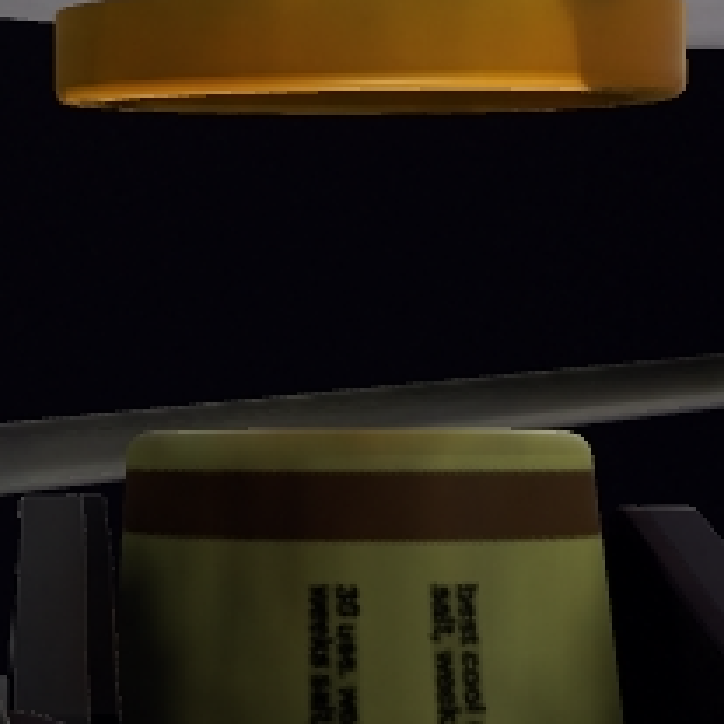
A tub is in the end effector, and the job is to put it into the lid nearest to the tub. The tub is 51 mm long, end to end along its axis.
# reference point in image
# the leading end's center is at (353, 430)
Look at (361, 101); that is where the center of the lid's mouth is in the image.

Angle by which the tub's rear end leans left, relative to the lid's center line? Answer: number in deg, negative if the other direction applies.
-2

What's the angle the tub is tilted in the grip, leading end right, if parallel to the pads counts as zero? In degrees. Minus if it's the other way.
-1

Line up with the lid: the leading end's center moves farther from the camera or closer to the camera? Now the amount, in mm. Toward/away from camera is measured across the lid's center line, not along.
Hard to tell from this view: probably between 7.0 mm closer and 19.0 mm farther. A closer look or another angle would help.

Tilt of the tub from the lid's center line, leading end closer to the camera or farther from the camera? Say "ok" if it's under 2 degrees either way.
farther

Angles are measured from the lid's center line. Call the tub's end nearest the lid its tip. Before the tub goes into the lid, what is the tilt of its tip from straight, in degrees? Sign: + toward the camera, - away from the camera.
-7°

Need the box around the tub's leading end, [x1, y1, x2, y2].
[128, 427, 587, 433]

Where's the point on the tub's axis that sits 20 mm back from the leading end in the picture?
(362, 681)

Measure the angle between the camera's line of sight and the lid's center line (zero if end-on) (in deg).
87 degrees

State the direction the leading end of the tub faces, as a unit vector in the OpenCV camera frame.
[0.00, -0.98, 0.18]

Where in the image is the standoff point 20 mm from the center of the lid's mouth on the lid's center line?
(362, 345)

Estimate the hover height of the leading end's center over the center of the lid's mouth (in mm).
27.2 mm

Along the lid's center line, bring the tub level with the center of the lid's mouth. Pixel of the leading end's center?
(351, 102)

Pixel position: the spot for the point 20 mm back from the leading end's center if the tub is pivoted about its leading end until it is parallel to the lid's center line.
(354, 675)
